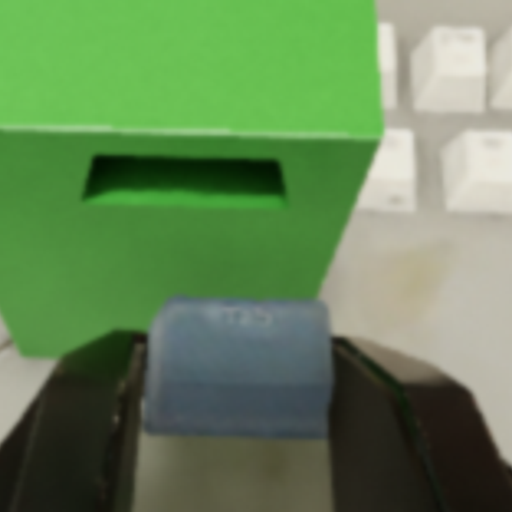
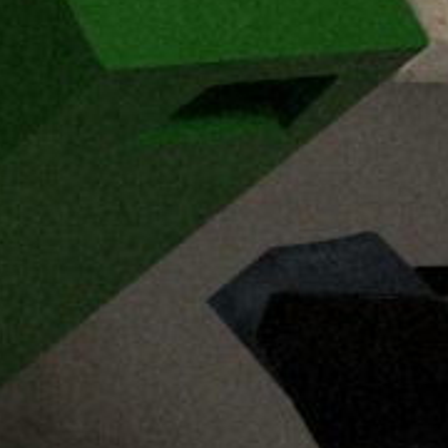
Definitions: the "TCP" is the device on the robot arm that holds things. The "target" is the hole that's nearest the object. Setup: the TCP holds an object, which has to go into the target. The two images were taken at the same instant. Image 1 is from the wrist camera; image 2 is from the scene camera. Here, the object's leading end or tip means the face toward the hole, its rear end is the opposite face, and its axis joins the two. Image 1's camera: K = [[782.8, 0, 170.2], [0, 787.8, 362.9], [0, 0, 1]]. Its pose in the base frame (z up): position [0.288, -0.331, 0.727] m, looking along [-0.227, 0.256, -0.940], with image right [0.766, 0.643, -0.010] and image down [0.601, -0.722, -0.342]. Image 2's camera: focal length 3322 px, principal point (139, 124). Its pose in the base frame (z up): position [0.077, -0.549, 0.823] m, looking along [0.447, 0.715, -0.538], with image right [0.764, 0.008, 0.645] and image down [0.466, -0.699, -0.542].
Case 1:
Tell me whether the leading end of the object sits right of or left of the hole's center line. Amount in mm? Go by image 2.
3.0 mm left
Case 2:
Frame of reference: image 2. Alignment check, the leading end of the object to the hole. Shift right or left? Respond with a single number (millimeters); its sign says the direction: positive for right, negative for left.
3.0
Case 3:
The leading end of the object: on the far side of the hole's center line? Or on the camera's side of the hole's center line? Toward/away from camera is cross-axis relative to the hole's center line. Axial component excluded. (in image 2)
Far side
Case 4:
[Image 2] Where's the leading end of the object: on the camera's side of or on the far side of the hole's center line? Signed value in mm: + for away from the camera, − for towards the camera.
12.4
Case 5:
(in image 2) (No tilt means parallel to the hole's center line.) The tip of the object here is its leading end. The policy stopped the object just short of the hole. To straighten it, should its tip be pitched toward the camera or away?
Its tip should be pitched toward the camera.
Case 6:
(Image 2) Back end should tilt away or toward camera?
away
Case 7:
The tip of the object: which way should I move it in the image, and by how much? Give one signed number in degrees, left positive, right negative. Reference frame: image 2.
-10°
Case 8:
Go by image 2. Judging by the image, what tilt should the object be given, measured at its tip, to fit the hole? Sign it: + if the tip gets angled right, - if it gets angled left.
10°
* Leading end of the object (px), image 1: (243, 310)
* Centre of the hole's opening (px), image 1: (185, 182)
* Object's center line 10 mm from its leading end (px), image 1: (245, 370)
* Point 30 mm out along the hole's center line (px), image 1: (178, 387)
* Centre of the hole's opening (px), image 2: (242, 109)
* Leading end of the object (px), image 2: (296, 259)
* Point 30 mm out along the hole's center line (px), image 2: (372, 340)
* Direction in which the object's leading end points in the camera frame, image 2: [-0.59, -0.71, 0.38]
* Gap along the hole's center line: 15.0 mm
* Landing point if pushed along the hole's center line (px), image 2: (234, 148)
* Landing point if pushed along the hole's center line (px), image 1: (243, 218)
